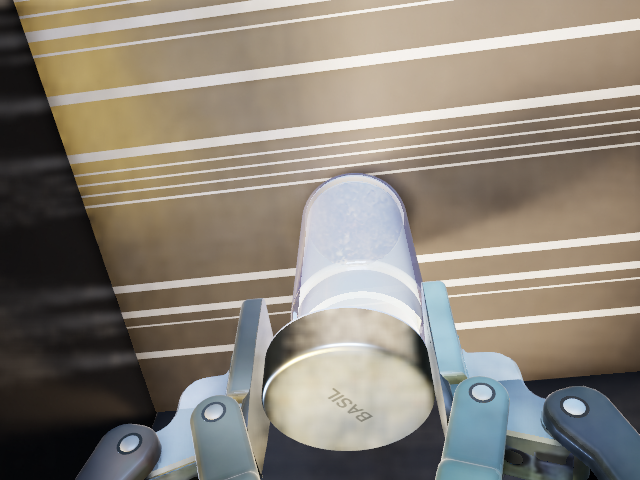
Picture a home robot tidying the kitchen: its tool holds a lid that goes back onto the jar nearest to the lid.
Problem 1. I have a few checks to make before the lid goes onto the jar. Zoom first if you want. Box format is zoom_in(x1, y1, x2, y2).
zoom_in(220, 140, 540, 460)
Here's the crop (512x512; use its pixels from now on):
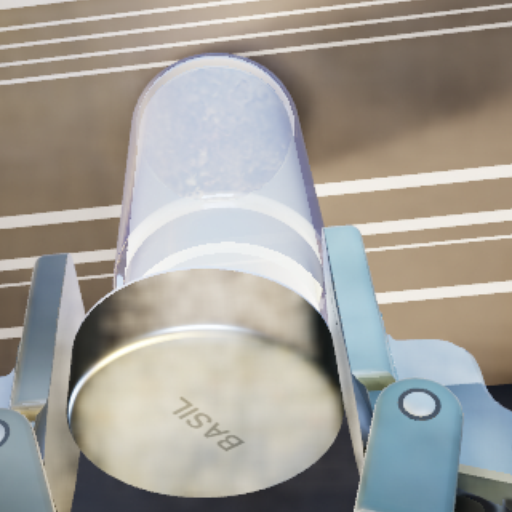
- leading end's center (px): [202, 356]
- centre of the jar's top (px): [224, 293]
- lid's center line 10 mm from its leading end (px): [204, 404]
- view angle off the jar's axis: 35.8 degrees
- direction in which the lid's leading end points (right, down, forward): [0.01, -0.63, 0.78]
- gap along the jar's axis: 24.3 mm
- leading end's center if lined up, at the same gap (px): [228, 375]
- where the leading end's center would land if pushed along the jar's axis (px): [200, 275]
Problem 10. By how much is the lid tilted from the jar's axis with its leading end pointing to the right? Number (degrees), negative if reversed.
-0.4
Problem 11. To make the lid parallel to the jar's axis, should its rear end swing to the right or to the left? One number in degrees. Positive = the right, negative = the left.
-0.4
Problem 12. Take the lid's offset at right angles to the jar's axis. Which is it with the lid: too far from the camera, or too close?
Too close to the camera, 4.5 mm.
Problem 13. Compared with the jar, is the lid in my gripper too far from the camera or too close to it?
It's too close to the camera.
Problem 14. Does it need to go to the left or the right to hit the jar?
right
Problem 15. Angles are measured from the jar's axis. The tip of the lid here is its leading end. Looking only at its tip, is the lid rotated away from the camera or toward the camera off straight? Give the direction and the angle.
Toward the camera, 11.2°
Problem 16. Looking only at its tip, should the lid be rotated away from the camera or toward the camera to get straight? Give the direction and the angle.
Away from the camera, 11.2°
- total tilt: 11.2 degrees
